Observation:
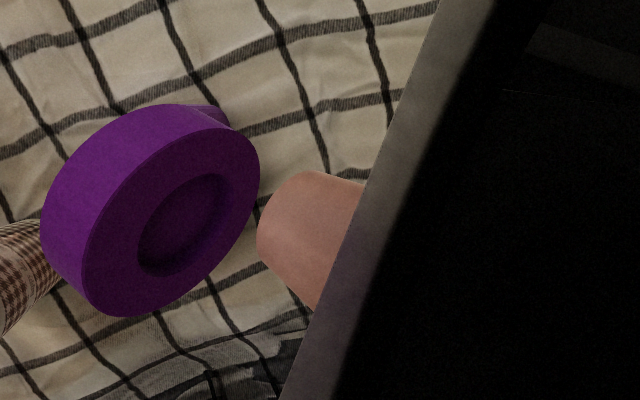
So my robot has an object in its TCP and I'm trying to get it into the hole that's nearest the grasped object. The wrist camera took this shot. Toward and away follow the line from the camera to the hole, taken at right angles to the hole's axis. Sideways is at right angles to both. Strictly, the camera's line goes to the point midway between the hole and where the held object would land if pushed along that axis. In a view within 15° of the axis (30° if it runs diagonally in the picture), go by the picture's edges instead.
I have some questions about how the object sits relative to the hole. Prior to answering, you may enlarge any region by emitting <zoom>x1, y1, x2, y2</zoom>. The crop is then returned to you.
<zoom>140, 10, 490, 360</zoom>
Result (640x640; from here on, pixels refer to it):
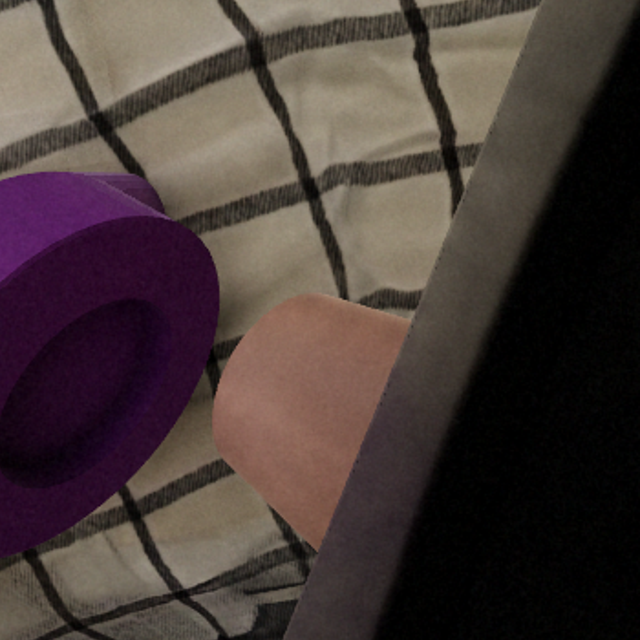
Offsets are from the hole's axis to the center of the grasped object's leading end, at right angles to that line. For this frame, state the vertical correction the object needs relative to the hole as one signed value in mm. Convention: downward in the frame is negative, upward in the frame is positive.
-34 mm
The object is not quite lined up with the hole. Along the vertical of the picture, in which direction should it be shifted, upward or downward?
Downward
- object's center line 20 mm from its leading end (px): (334, 410)
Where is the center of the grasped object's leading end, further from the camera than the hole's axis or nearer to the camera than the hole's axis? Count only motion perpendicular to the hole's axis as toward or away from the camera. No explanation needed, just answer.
further
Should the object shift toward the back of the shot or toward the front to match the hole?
Toward the front
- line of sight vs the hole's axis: 57.3 degrees
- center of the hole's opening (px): (94, 395)
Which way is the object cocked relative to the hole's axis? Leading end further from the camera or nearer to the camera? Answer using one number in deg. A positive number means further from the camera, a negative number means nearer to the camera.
17.1
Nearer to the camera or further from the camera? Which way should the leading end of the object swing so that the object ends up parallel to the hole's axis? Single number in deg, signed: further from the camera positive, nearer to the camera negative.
-17.1
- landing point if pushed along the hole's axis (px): (183, 319)
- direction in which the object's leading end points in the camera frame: [-0.73, -0.37, 0.57]
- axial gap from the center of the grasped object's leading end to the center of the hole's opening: 41 mm
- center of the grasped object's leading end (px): (285, 382)
